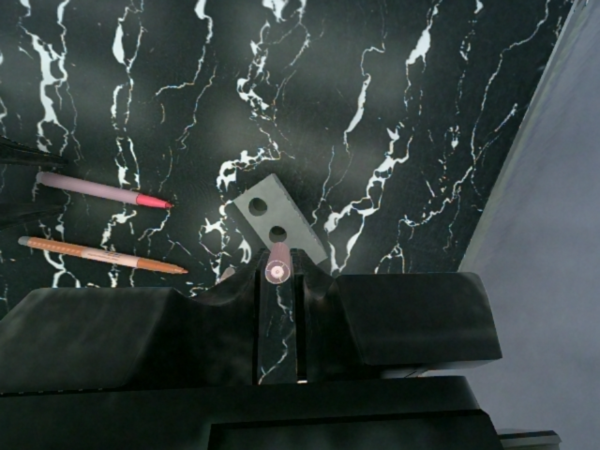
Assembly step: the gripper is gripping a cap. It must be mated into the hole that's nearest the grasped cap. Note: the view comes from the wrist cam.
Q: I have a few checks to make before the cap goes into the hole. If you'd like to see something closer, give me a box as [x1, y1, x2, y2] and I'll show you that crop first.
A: [220, 190, 320, 290]
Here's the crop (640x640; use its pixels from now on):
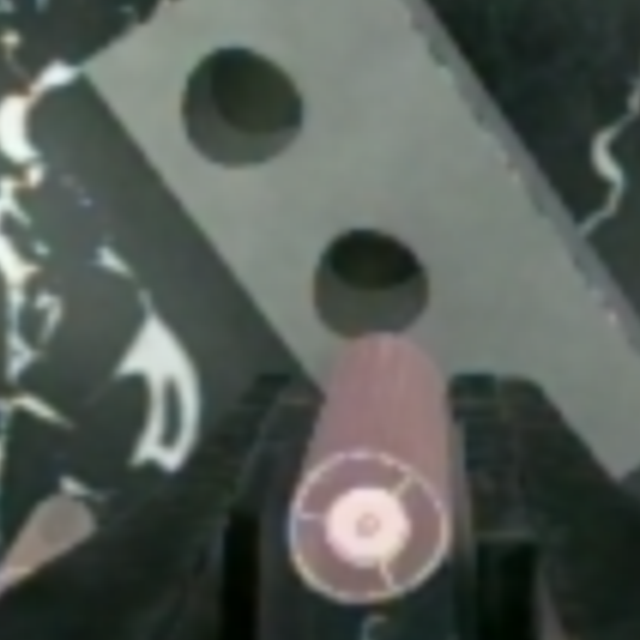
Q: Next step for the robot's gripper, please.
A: Swing the cap's rear end 4 degrees farther from the camera, pivoting on its leading end. Move the cap 3.4 mm left and 2.4 mm closer to the camera. Then slide it straight in.
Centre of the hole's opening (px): [369, 286]
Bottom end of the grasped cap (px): [385, 389]
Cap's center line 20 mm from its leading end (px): [377, 451]
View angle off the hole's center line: 16 degrees
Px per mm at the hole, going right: 8.3
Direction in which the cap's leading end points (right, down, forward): [-0.05, -0.17, 0.98]
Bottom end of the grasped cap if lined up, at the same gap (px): [355, 363]
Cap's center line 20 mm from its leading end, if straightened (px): [377, 464]
